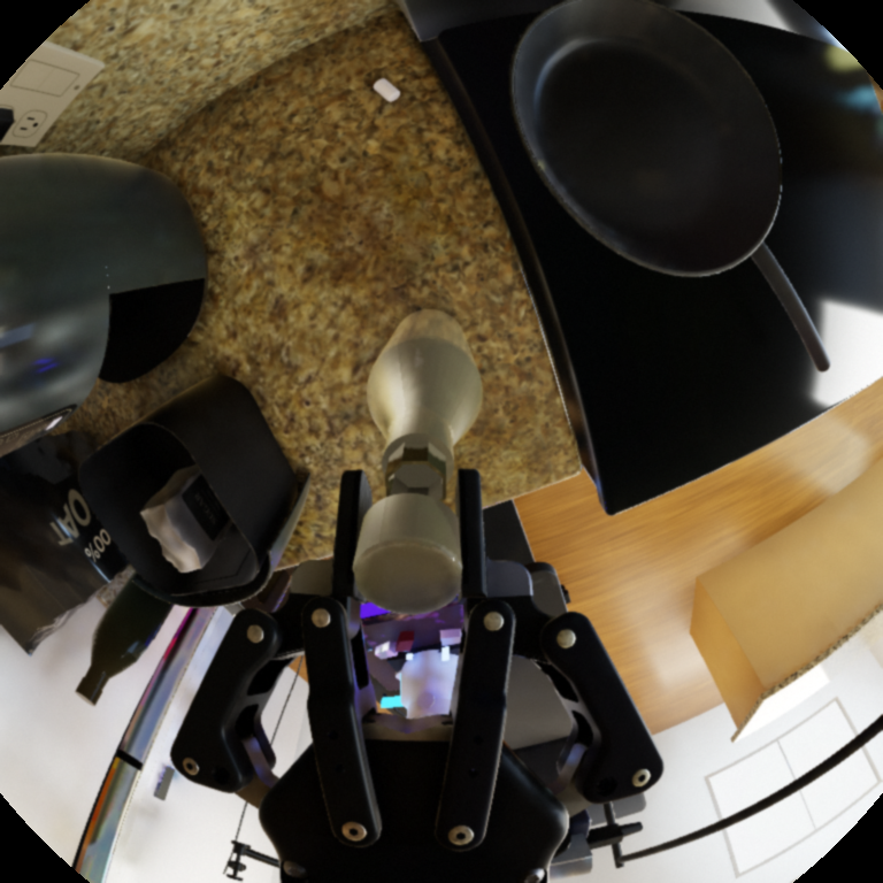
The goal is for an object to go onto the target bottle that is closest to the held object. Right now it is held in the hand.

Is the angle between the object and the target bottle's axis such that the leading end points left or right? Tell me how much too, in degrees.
0°

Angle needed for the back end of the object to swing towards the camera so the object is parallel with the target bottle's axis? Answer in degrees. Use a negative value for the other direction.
0

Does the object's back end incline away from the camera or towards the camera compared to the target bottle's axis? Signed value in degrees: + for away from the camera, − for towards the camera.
0

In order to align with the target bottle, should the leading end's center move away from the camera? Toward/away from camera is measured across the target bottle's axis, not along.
yes

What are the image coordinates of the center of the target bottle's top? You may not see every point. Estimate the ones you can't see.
(415, 487)

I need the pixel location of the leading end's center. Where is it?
(411, 535)

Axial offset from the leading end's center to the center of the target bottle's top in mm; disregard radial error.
34.9 mm

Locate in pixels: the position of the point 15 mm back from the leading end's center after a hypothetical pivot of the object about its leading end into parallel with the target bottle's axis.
(408, 569)

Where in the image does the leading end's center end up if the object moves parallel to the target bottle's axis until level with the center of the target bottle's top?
(416, 476)
